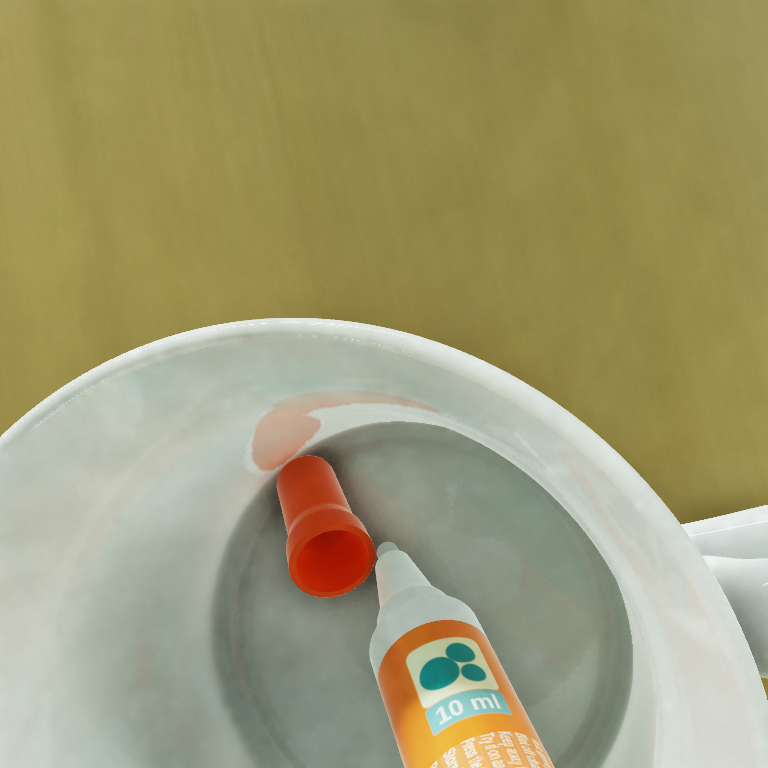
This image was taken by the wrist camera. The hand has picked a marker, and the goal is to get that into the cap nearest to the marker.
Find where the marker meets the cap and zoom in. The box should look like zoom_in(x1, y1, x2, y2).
zoom_in(220, 450, 490, 720)
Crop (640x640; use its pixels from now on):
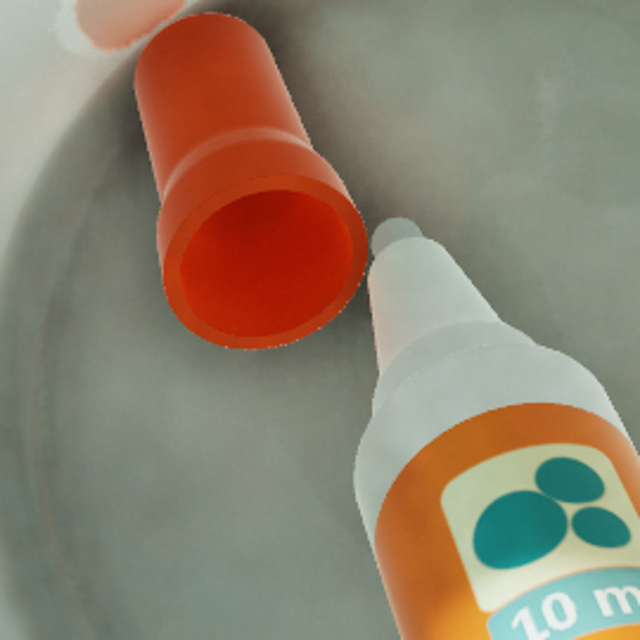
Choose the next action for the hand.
Tilt the marker's rear end 3 deg away from the camera, pivoting on its leading end. Shift the marker 9 mm left. Then guide it straight in.
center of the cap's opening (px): [267, 264]
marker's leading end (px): [393, 233]
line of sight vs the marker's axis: 36 deg
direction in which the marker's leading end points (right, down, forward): [-0.23, -0.37, 0.90]
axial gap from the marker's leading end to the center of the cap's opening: 2 mm
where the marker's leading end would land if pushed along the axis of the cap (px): [385, 217]
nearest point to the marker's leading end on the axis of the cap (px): [273, 281]
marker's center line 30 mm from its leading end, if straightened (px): [525, 527]
